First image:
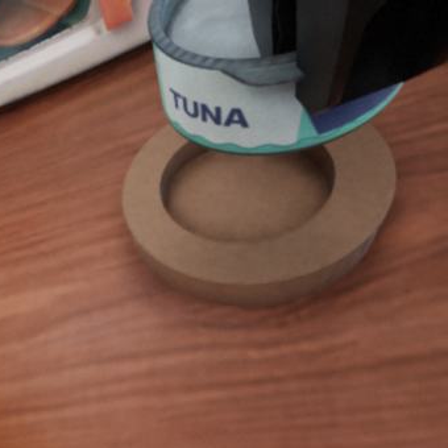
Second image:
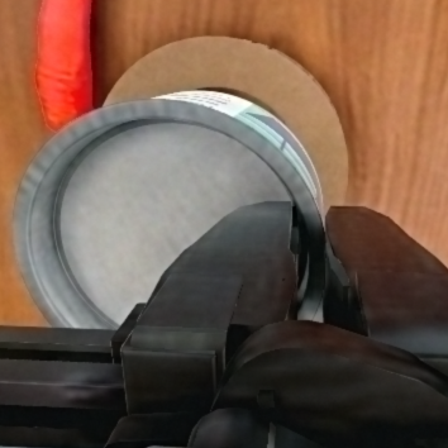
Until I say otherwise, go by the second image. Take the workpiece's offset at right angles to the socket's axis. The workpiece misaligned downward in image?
No
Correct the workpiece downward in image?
Yes
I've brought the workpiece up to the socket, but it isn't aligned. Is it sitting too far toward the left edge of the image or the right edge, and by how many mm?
The right edge, 10.0 mm
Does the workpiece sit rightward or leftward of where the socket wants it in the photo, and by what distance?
Rightward, 10.0 mm
